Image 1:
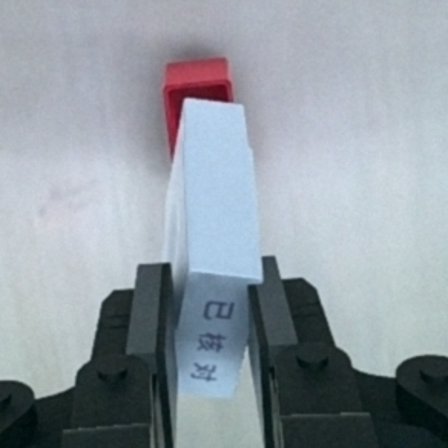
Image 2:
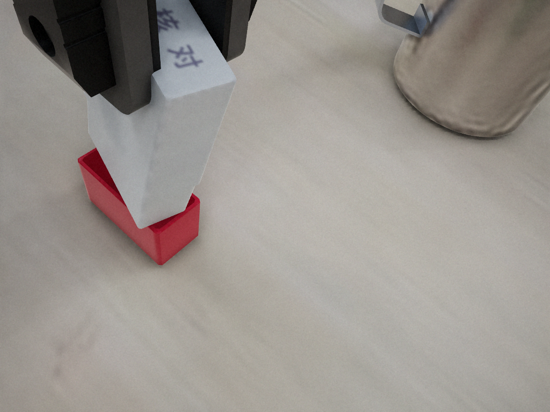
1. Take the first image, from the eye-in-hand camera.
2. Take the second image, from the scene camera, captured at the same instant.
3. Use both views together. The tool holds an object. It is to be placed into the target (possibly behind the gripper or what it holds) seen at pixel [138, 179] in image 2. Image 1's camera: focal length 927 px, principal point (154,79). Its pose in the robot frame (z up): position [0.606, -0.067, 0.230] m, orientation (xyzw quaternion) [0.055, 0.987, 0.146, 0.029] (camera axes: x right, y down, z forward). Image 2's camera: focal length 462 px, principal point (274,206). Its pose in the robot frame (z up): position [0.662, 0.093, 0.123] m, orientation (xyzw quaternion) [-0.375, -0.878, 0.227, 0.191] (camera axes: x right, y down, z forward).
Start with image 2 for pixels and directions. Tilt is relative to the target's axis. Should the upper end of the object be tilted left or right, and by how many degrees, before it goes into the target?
Left, 7 degrees
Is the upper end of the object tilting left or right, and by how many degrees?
Right, 7 degrees
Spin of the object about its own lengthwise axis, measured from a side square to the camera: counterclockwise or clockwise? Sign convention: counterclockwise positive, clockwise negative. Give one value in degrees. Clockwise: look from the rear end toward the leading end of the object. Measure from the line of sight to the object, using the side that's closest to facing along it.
33
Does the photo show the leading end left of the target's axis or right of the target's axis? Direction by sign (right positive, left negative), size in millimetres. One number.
-0.1
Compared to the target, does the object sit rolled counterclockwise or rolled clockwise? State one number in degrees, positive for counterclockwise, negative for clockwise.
-15
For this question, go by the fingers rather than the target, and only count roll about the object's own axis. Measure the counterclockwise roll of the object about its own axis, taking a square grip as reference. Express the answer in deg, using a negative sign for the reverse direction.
-13
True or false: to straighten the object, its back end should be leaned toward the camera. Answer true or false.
false
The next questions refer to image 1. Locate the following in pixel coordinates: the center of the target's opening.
(203,150)
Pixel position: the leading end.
(203,158)
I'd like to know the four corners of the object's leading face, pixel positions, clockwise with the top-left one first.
(184,97), (244,104), (220,214), (164,207)
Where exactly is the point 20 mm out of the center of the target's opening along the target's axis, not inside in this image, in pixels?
(204,180)
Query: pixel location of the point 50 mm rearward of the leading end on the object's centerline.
(210,295)
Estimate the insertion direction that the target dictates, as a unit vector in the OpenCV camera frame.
[0.04, -0.29, 0.96]
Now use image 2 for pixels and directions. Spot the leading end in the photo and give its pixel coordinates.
(136,170)
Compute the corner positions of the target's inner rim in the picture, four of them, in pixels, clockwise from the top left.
(80,159), (121,134), (197,200), (157,231)
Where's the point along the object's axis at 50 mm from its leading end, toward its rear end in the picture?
(154,59)
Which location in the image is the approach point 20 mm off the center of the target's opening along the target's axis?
(132,136)
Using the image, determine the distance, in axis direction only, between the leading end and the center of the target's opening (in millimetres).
5.2 mm
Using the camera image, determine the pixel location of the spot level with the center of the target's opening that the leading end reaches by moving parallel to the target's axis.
(138,180)
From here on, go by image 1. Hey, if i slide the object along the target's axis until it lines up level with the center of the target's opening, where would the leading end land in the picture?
(202,150)
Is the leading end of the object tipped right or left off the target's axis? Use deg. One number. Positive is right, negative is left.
-1
